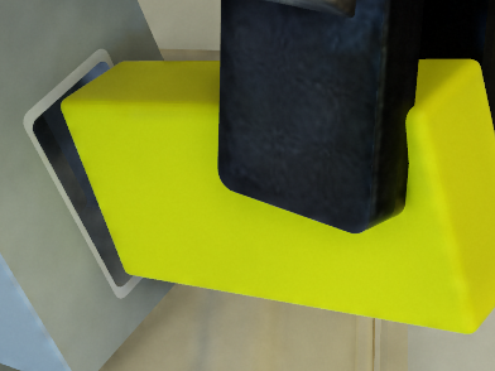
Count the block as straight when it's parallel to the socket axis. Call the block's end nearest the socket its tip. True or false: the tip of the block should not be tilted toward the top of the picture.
False
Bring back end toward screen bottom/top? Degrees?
Toward screen bottom, 3°
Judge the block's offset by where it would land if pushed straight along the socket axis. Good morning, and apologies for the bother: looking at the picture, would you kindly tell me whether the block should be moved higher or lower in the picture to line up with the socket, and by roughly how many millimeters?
Lower, by 1.5 mm
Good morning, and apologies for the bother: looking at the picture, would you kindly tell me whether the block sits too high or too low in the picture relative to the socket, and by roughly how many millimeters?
Too high, by 1.5 mm
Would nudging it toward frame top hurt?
Yes
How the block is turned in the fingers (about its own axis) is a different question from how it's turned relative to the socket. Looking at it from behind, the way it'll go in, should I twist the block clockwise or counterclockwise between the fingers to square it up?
clockwise
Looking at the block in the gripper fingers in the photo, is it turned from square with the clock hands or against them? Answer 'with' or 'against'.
against
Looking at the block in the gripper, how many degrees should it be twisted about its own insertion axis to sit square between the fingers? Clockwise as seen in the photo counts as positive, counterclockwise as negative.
15°
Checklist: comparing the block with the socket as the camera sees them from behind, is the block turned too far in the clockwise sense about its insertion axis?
Yes
